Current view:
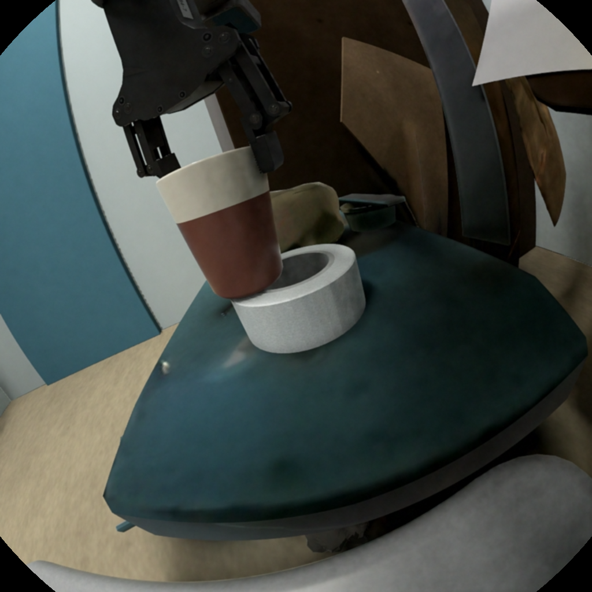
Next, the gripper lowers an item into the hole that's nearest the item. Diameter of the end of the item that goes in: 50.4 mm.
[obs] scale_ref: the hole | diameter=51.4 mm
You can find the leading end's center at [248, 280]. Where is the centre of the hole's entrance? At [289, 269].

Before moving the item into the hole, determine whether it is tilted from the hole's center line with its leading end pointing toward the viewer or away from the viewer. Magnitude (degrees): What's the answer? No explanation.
away, 4°

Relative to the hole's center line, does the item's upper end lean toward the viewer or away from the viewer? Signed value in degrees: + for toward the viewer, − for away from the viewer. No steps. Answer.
4

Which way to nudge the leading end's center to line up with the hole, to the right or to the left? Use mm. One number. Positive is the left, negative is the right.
-27

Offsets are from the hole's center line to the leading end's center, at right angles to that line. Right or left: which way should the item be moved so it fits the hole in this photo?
right

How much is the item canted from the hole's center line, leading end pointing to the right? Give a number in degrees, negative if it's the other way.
-3

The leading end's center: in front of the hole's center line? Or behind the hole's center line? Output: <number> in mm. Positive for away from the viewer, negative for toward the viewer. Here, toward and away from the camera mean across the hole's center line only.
-1

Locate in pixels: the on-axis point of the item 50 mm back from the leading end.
[221, 204]

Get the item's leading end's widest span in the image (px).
70 px

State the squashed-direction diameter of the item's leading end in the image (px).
27 px

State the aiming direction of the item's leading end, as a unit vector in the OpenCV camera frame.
[0.25, 0.84, 0.48]

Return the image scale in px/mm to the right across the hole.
1.6

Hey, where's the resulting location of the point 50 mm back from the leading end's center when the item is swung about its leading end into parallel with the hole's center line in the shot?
[218, 205]

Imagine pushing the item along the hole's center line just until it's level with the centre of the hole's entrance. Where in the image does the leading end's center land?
[251, 285]
